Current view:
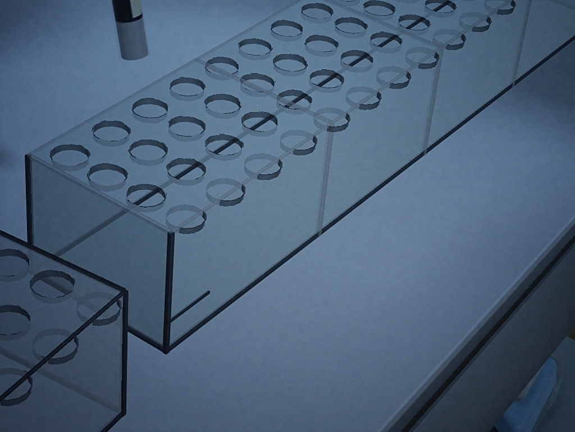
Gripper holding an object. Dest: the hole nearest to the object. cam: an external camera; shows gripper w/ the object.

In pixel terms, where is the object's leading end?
(134, 54)
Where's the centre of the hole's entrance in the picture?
(148, 149)
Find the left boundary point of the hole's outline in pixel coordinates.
(129, 149)
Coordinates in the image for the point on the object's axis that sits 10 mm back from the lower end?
(129, 23)
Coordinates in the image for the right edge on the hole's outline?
(167, 150)
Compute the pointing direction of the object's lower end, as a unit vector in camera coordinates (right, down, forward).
[0.10, 0.87, 0.48]
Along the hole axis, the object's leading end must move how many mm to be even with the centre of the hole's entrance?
33.6 mm
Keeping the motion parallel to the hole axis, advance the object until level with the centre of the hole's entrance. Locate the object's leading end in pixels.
(133, 147)
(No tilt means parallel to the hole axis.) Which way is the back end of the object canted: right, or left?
It's canted left.
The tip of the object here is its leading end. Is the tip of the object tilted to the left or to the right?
The tip is tilted to the right.
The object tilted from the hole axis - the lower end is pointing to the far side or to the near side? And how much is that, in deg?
9° to the near side
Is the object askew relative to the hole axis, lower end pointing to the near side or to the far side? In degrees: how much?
9° to the near side
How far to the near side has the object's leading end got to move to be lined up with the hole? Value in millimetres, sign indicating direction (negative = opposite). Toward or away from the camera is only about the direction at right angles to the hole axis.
1.2
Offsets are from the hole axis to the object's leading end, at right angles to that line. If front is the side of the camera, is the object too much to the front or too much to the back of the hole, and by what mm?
Too much to the back, 1.2 mm.
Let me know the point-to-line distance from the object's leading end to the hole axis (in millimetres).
4.6
